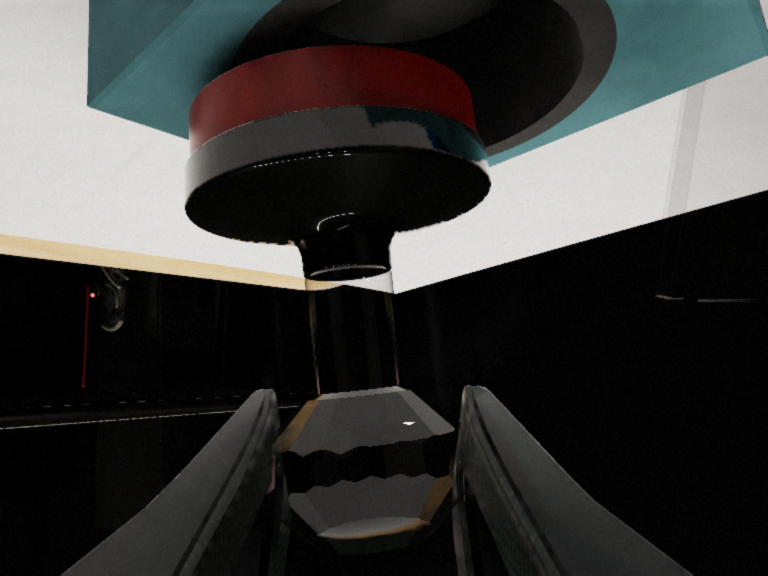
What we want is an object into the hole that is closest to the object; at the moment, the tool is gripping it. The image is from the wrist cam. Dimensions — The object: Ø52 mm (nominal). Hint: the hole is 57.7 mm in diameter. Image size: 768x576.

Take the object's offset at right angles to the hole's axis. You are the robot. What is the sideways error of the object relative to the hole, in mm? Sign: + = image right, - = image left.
-16.2 mm
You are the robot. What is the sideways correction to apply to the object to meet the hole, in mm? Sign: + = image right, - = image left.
+16.2 mm
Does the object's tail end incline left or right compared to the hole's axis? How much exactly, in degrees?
0 deg
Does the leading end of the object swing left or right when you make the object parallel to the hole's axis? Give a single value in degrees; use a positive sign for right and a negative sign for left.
0
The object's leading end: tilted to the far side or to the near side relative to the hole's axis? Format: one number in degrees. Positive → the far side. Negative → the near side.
-4
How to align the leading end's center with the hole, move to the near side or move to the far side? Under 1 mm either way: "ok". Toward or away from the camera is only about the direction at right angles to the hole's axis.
far side
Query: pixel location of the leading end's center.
(333, 123)
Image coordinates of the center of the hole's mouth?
(420, 95)
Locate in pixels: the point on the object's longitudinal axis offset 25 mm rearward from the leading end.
(346, 259)
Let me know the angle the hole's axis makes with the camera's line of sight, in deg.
59
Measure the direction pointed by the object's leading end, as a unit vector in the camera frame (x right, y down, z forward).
[-0.11, -0.98, 0.15]
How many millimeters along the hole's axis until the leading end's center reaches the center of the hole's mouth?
4.7 mm
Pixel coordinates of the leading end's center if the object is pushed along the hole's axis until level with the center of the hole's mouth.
(331, 100)
